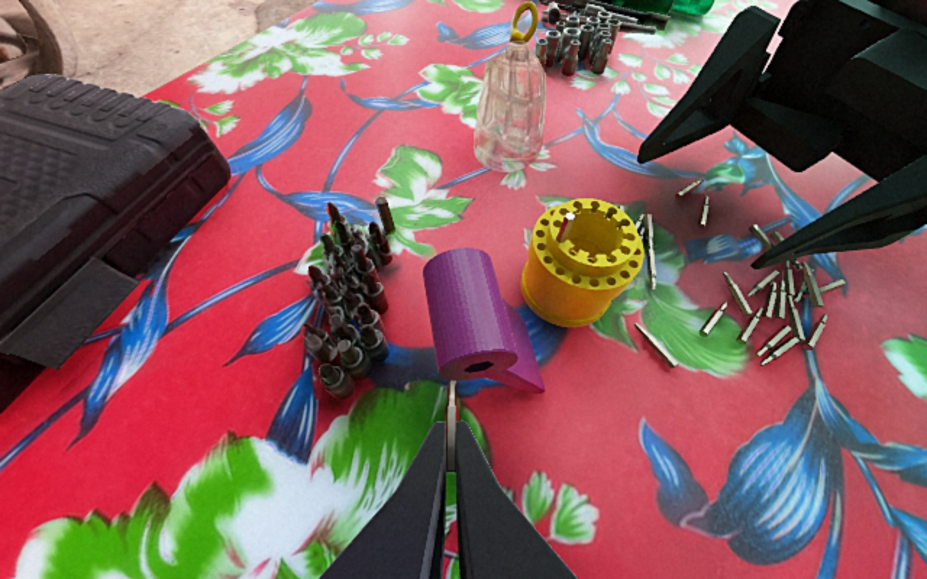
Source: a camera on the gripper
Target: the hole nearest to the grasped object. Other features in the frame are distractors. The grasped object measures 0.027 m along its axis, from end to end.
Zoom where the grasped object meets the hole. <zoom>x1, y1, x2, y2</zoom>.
<zoom>360, 330, 510, 480</zoom>
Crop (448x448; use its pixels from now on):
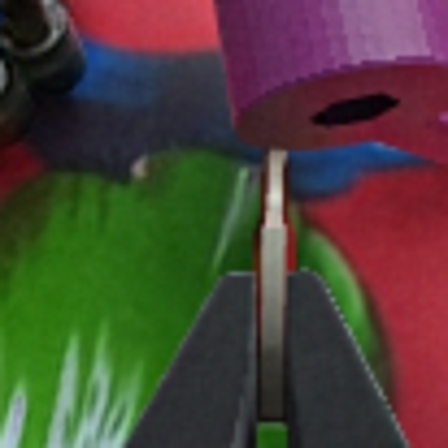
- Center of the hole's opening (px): (355, 110)
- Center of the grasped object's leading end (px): (275, 150)
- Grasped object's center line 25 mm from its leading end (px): (271, 402)
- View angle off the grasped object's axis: 71°
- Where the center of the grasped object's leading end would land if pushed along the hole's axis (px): (272, 132)

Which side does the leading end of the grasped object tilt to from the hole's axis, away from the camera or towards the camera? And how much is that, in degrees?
Away, 4°

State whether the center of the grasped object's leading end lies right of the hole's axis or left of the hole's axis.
Left

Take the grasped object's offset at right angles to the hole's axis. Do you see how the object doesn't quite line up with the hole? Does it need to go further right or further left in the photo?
It needs to go further right.
